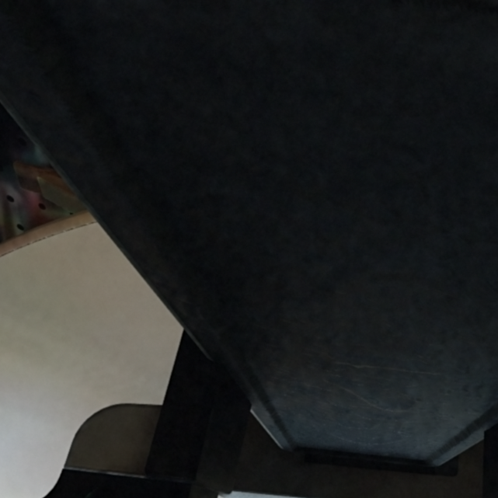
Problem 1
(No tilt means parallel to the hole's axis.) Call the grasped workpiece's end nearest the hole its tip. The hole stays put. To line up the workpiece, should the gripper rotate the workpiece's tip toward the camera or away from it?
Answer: Rotate the tip 4° toward the camera.
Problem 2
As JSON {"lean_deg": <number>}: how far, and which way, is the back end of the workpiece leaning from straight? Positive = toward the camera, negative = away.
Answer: {"lean_deg": 4}
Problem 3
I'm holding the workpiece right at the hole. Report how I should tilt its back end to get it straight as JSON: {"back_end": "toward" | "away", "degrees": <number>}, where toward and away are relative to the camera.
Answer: {"back_end": "away", "degrees": 4}
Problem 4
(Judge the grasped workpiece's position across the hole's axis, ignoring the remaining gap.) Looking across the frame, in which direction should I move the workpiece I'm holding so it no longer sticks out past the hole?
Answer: To the right.
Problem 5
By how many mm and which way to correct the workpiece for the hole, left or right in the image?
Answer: 5.4 mm right
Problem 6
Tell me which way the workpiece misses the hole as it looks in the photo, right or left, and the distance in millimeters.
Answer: Left, 5.4 millimeters
